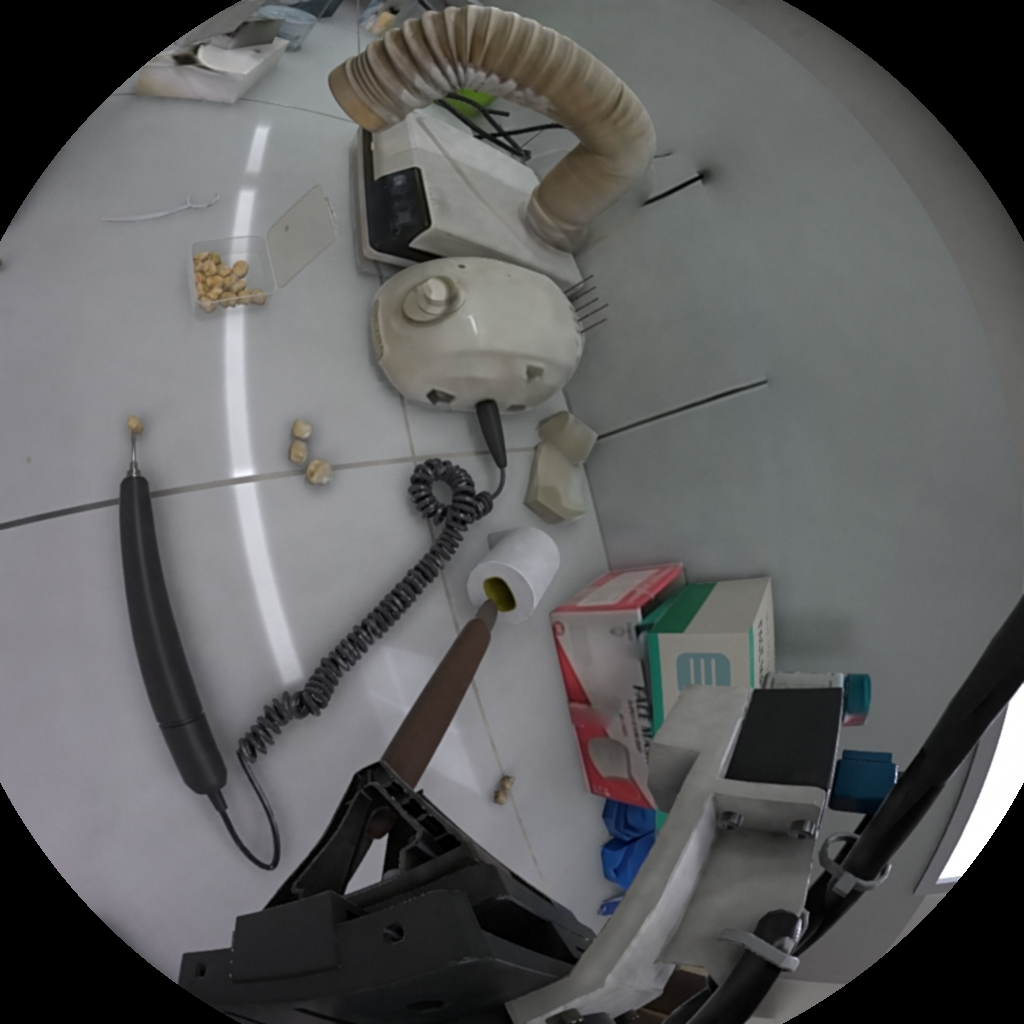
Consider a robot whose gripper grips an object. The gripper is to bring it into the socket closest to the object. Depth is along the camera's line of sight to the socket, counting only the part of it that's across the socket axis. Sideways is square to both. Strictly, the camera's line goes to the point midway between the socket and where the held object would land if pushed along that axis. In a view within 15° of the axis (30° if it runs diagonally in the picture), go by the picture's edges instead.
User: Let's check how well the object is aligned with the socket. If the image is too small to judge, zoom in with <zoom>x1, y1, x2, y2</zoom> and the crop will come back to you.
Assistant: <zoom>430, 560, 550, 680</zoom>
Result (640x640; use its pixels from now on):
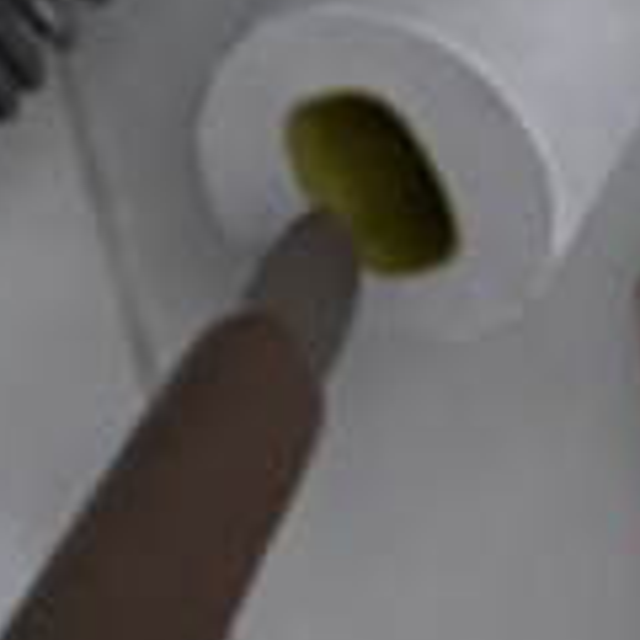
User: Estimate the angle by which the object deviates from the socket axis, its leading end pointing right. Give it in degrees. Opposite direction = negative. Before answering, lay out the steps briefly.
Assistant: Leading end at (343, 234)
50 mm back along its center line: (178, 529)
If it were straight, that would be at (130, 508)
The difference has a component of 50.5 px right
At about 10.67 px/mm, that's 50.5 / 10.67 = 4.7 mm
Its back end leans asin(4.7 / 50) = 5° that way, so its leading end points left
=> -5
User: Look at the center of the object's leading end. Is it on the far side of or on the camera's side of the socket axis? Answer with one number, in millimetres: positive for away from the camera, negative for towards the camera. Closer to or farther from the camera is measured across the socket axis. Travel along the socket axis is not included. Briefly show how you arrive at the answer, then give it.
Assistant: Leading end at (343, 234), socket at (371, 185)
Gap along the axis ≈ 2.3 mm
Pushed straight in, it lands at (351, 223)
Its miss has a component of 42.4 px away from the camera
Scale that way ≈ 6.76 px/mm
Offset = 42.4 / 6.76 = 6.3 mm
=> 6.3
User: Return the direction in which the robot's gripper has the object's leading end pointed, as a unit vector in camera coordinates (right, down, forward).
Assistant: [0.27, -0.37, 0.89]
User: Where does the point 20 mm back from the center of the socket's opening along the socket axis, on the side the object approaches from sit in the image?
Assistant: (296, 283)
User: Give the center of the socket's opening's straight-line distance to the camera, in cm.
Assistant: 23.7 cm
